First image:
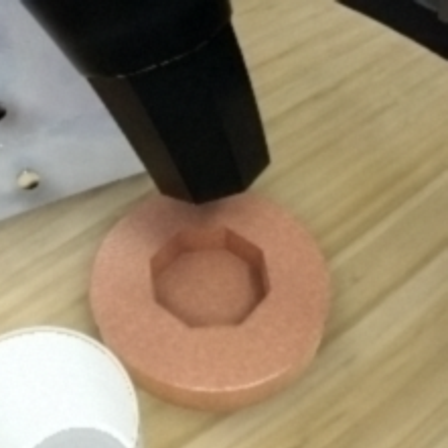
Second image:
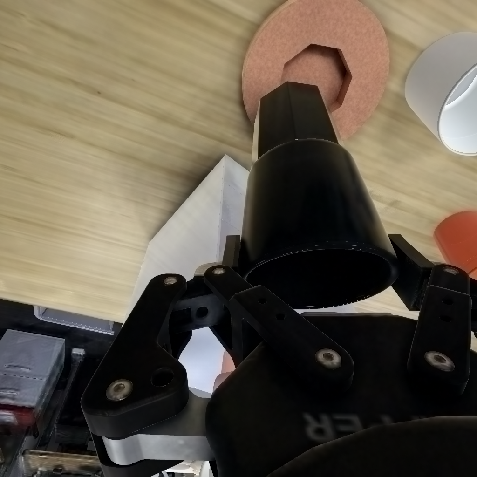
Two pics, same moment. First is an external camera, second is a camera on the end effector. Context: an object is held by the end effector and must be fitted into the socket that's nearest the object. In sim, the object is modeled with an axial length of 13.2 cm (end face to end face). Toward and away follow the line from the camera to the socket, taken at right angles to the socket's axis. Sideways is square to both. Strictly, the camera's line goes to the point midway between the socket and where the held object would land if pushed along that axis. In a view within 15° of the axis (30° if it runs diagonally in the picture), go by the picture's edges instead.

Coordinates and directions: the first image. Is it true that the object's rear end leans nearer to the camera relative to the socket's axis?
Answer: no

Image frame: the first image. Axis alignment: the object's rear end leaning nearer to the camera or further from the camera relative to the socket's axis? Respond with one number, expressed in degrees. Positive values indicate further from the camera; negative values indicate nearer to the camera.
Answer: 9

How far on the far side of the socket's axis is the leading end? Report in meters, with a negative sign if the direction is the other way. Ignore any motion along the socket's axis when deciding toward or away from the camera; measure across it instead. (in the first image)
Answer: 0.024

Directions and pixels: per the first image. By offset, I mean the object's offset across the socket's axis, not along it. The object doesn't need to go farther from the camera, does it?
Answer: No, it doesn't.

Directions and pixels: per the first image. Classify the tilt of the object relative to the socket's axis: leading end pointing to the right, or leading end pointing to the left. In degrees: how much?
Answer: right, 13°

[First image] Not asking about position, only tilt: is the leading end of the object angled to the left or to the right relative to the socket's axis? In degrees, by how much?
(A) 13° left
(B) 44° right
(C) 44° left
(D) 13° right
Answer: D
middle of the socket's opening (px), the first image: (209, 274)
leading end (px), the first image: (212, 165)
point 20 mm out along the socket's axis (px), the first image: (206, 246)
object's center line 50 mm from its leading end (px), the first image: (166, 63)
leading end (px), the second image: (290, 115)
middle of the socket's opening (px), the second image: (314, 86)
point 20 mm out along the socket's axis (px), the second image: (318, 93)
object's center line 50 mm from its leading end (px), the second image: (298, 165)
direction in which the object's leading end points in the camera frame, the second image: [0.00, -0.85, 0.53]
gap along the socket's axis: 0.044 m
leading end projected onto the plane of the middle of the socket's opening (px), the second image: (284, 96)
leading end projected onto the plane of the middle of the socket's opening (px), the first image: (218, 234)
